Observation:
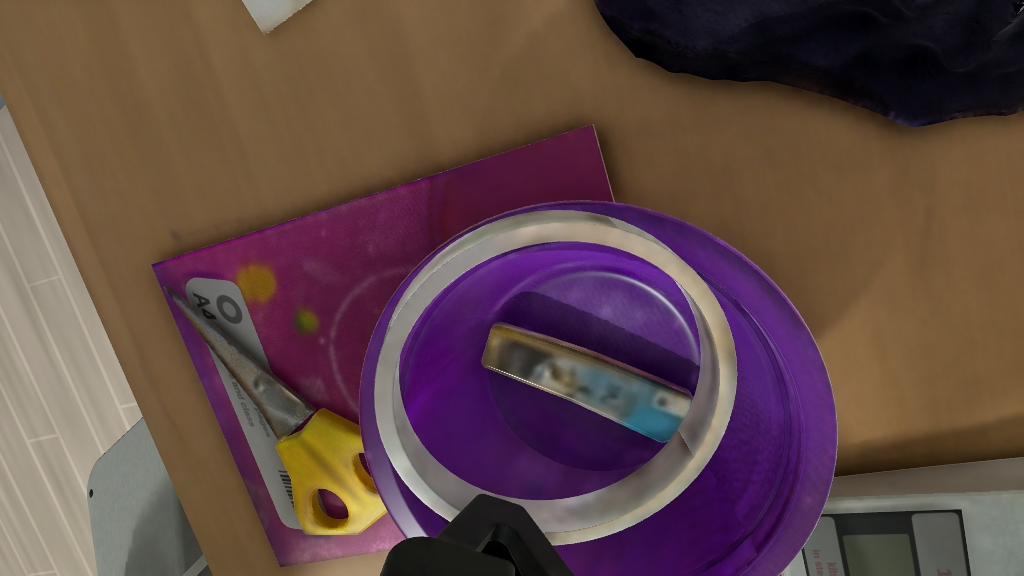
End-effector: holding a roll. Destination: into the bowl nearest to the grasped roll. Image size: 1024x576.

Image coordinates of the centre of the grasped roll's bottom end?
(551, 374)

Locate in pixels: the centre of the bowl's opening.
(580, 443)

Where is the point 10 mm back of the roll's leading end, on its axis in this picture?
(556, 391)

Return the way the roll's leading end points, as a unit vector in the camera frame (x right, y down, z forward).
[-0.07, -0.33, 0.94]

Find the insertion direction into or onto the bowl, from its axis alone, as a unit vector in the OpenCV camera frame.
[0.19, -0.25, 0.95]

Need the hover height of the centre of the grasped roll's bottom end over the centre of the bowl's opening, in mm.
25 mm

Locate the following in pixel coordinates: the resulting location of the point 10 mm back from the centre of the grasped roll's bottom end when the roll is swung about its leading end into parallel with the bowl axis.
(547, 388)

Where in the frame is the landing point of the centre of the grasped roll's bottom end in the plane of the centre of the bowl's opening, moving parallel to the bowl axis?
(561, 345)

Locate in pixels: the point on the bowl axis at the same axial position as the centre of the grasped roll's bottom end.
(573, 484)

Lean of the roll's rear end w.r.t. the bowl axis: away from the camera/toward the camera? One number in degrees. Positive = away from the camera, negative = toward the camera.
+1

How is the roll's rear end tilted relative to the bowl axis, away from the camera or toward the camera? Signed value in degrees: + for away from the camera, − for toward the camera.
+1

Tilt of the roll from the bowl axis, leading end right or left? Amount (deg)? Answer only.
Left, 15°

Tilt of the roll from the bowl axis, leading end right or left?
Left

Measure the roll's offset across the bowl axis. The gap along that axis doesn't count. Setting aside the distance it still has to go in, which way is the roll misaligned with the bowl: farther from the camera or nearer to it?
Nearer

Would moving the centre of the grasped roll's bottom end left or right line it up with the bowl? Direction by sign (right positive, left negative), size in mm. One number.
+13

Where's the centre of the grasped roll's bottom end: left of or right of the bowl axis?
Left
